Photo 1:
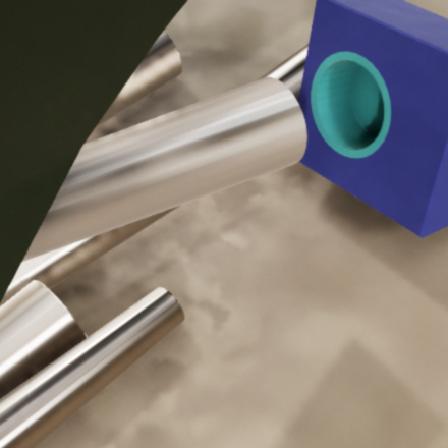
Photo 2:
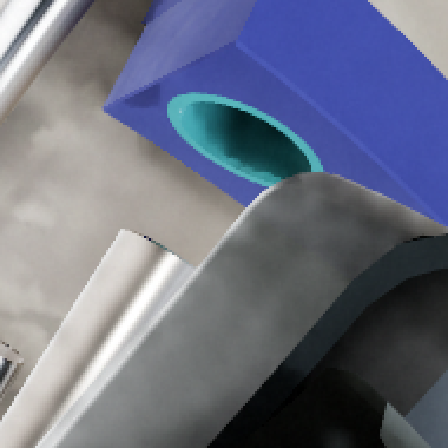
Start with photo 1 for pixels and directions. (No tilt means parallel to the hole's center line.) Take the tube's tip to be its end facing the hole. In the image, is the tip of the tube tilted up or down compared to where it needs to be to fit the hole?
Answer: up

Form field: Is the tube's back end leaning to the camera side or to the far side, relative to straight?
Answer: The back end leans 8° to the far side.

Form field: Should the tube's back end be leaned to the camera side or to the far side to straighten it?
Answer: The back end should be leaned 8° to the camera side.

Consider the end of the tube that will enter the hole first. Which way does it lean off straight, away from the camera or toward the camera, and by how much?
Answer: Toward the camera, 8°
